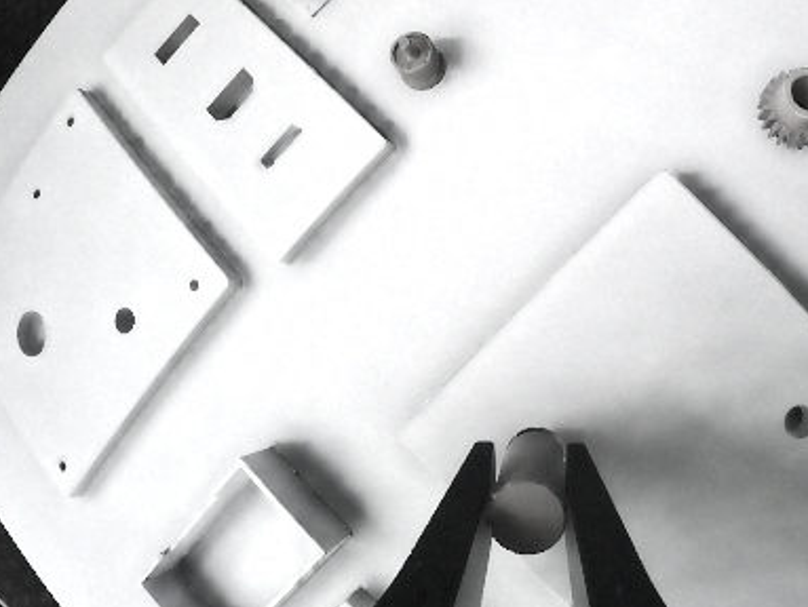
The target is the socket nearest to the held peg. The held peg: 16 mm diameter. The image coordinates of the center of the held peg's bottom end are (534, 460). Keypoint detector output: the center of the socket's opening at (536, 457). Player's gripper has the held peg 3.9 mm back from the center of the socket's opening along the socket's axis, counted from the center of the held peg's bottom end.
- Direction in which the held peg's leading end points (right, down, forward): [0.04, -0.08, 1.00]
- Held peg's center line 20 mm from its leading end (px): (531, 480)
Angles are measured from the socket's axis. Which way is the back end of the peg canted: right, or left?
It's canted right.
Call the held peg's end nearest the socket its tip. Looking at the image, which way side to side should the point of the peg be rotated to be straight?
Right
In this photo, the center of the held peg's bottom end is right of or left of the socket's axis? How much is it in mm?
0.1 mm left
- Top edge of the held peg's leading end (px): (534, 431)
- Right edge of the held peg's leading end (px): (564, 460)
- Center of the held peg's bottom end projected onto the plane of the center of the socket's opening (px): (536, 457)
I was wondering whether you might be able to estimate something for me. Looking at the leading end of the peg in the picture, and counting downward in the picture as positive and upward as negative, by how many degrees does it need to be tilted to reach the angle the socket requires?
+4°
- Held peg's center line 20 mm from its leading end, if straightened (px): (525, 474)
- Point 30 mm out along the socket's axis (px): (523, 479)
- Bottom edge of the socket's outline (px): (536, 487)
